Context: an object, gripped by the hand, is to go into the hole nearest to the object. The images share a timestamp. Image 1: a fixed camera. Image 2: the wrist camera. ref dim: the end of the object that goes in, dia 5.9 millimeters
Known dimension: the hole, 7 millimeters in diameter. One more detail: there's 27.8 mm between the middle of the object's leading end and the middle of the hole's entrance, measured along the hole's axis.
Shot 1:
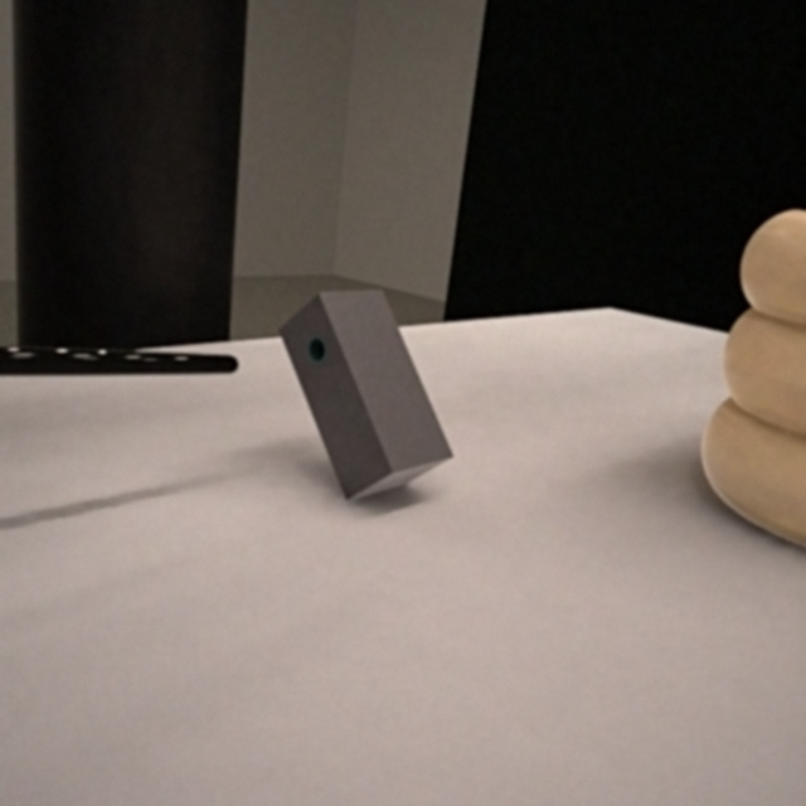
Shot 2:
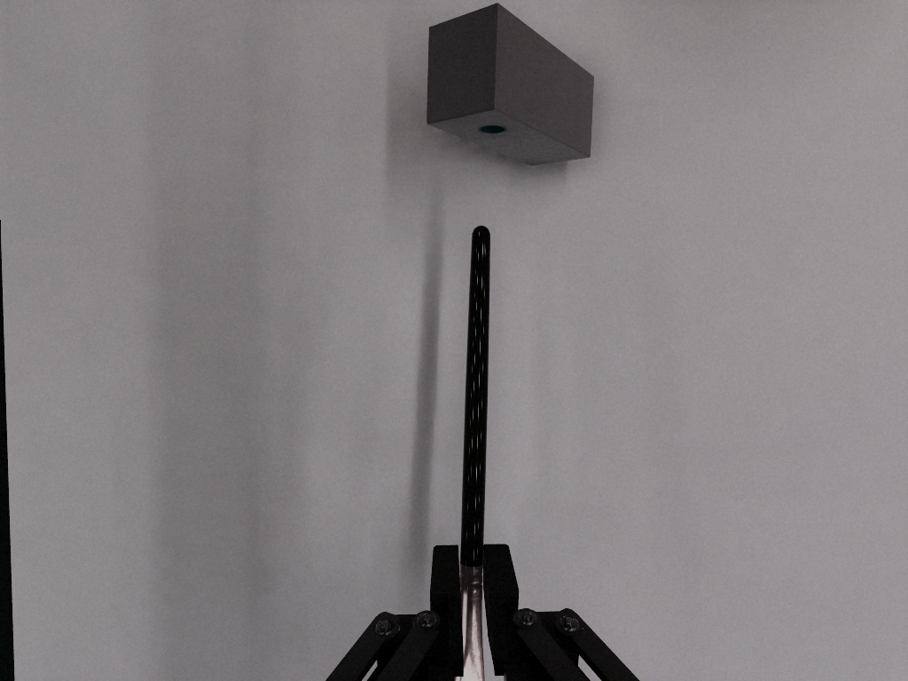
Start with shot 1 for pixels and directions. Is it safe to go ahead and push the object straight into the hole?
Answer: No. Tilt the object's rear end 6° toward the bottom of the picture, pivoting on its leading end. Shift the object 1.8 mm toward the top of the picture and 2.8 mm nearer to the camera. Then push it straight in.
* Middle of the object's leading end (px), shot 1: [237, 364]
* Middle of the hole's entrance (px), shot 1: [316, 349]
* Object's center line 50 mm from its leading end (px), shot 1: [66, 362]
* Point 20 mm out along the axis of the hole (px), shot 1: [264, 355]
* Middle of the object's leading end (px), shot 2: [481, 225]
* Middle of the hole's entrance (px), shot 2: [492, 129]
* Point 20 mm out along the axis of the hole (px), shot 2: [490, 198]
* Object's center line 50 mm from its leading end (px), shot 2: [476, 392]
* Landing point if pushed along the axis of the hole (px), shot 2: [484, 131]
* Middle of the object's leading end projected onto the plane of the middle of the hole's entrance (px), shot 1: [311, 356]
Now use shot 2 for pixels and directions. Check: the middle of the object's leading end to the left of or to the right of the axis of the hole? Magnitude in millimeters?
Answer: Left, 2.4 mm
